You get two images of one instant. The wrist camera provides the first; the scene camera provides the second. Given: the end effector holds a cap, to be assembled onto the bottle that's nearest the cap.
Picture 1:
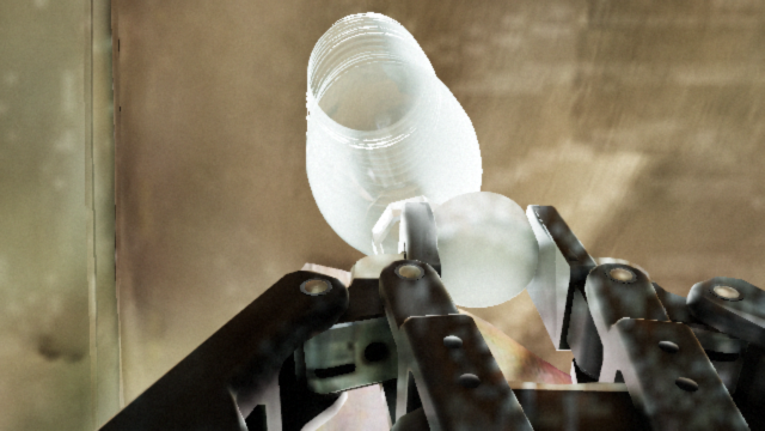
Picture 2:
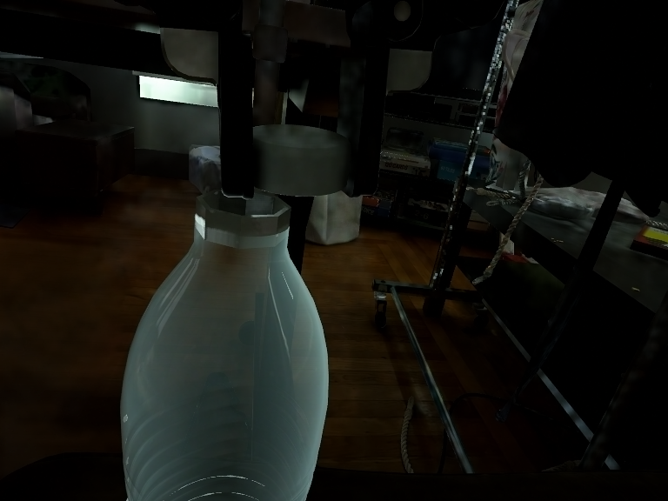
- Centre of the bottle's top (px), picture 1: (418, 248)
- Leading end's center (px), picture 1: (475, 238)
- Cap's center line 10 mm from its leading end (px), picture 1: (481, 260)
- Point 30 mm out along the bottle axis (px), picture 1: (436, 312)
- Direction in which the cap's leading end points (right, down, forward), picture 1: [-0.03, -0.53, 0.85]
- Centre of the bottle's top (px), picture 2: (244, 201)
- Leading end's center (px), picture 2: (295, 177)
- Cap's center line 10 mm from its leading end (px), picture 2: (297, 142)
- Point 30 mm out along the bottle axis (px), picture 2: (252, 81)
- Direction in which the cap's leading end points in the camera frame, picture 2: [-0.10, 0.88, 0.46]
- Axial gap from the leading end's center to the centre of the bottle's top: 6.1 mm
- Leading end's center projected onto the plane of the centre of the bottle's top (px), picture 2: (292, 198)
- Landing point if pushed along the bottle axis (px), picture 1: (470, 228)
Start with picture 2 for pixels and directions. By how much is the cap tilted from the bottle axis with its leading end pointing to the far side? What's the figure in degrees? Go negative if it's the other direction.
5
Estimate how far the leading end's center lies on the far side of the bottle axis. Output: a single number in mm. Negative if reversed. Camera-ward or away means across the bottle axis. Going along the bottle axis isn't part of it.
8.1
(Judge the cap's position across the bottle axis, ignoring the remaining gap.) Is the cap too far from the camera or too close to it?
Too far from the camera, by 8.1 mm.
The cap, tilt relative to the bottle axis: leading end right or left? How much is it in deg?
Right, 3 deg
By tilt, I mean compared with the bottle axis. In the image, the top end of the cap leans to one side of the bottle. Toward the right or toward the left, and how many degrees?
Toward the left, 3°
